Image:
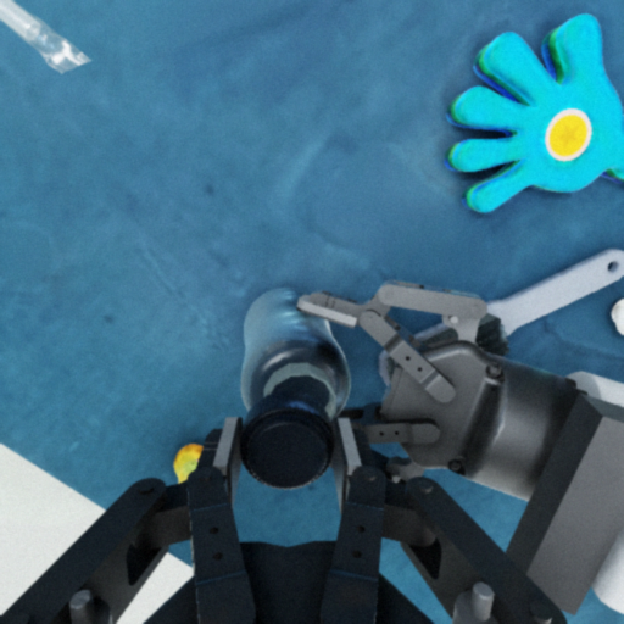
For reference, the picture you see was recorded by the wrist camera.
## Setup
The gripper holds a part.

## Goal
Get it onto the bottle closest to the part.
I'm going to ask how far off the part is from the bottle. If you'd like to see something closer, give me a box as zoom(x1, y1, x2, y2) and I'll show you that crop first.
zoom(190, 320, 370, 500)
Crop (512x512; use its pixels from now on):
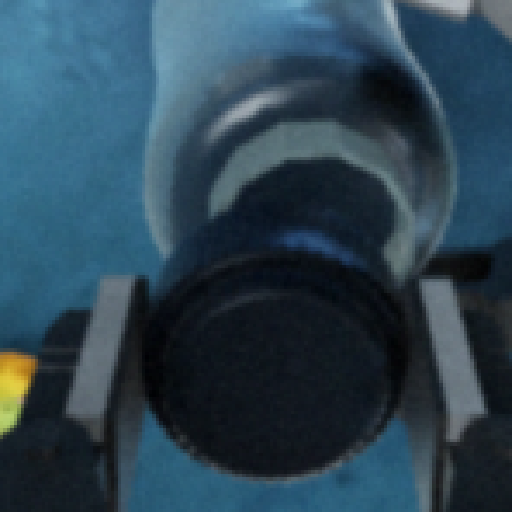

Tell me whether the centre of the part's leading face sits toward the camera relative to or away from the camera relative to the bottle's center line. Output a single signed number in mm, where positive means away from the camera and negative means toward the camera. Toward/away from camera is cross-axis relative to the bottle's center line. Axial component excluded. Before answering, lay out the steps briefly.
Leading end at (276, 314), bottle at (312, 245)
Gap along the axis ≈ 9.7 mm
Pushed straight on, it lands at (273, 283)
Its miss has a component of 31.6 px away from the camera
Scale that way ≈ 5.23 px/mm
Offset = 31.6 / 5.23 = 6.0 mm
Answer: 6.0

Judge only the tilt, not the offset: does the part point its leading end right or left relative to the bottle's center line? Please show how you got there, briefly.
Leading end at (276, 314)
20 mm back along its center line: (275, 389)
If it were straight, that would be at (283, 389)
The difference has a component of 8.6 px left
At about 6.79 px/mm, that's 8.6 / 6.79 = 1.3 mm
Its rear end leans asin(1.3 / 20) = 4° that way, so its leading end points right
Answer: right

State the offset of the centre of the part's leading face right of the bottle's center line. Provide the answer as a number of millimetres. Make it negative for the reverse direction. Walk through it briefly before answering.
Leading end at (276, 314), bottle at (312, 245)
Gap along the axis ≈ 9.7 mm
Pushed straight on, it lands at (273, 283)
Its miss has a component of 43.9 px left
Scale that way ≈ 5.87 px/mm
Offset = 43.9 / 5.87 = 7.5 mm
Answer: -7.5

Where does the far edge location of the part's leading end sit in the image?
(291, 422)

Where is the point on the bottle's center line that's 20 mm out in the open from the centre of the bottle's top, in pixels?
(323, 309)

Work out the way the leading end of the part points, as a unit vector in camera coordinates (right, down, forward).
[-0.05, -0.29, 0.96]

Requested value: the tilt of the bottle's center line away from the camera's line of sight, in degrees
29
